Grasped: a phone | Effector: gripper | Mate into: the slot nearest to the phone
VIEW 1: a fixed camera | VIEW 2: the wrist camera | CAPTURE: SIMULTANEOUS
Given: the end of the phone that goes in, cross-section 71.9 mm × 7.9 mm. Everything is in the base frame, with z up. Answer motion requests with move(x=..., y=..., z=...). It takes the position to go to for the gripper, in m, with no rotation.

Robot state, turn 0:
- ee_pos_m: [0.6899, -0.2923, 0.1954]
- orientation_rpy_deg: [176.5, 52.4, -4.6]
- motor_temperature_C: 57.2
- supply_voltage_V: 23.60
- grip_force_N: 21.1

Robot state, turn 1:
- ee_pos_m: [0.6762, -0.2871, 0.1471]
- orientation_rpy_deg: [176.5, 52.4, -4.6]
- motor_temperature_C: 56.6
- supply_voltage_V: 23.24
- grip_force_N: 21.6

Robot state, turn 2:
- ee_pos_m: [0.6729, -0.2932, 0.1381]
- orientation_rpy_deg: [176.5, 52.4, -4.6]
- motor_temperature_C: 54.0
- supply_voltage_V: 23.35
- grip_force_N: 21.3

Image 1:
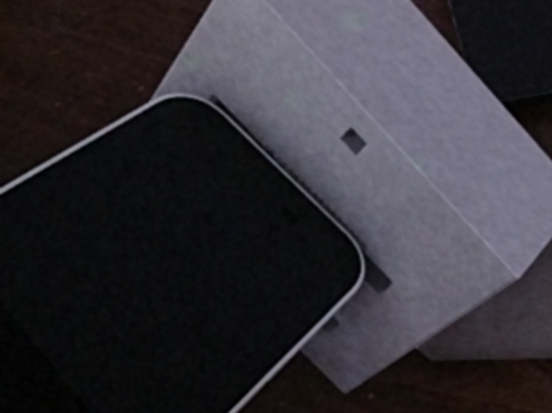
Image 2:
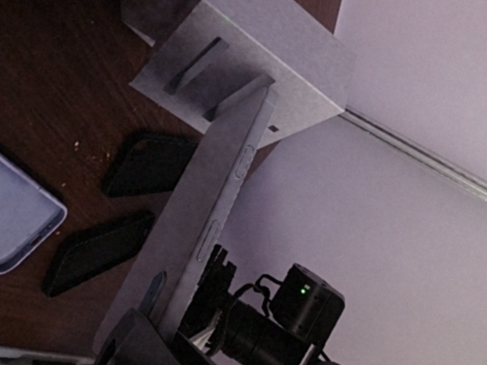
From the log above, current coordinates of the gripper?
[0.6729, -0.2932, 0.1381]
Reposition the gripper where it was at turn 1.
move(x=0.6762, y=-0.2871, z=0.1471)
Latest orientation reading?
[176.5, 52.4, -4.6]
